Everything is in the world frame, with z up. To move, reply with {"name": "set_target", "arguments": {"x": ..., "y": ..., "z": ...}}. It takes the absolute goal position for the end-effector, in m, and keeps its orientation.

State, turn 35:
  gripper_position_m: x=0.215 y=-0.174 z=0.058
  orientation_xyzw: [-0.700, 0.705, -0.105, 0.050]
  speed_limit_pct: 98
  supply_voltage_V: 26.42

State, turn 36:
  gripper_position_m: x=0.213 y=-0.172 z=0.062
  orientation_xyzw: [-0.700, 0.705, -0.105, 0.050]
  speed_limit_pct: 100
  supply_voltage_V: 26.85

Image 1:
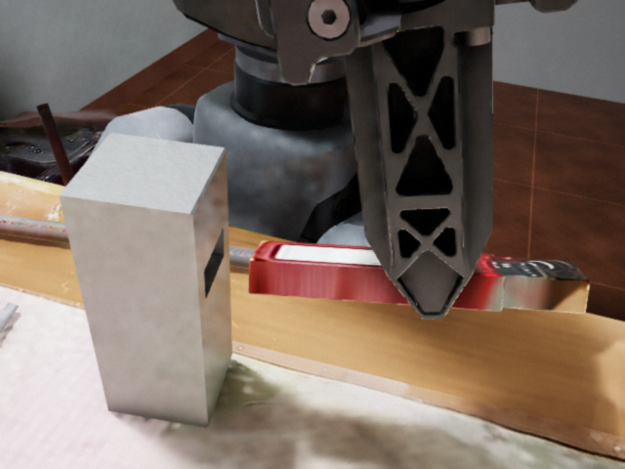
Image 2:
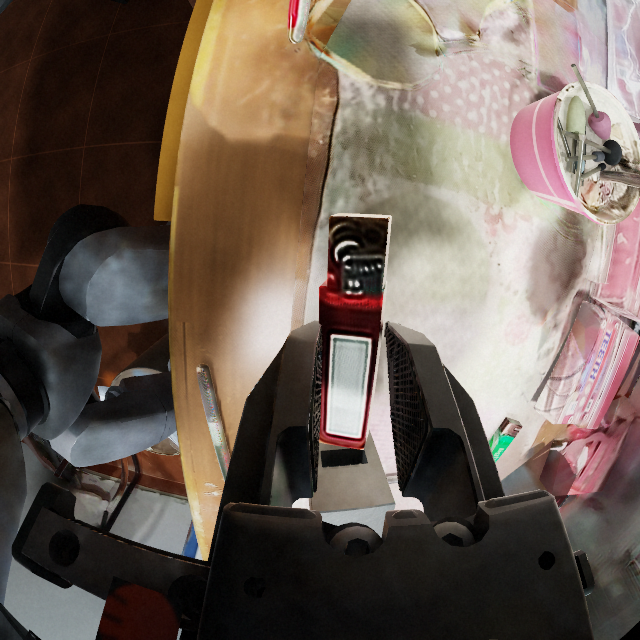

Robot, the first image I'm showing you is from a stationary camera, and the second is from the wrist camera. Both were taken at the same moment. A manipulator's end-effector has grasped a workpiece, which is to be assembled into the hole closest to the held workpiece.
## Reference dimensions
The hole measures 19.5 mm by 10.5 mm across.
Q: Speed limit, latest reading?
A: 100%
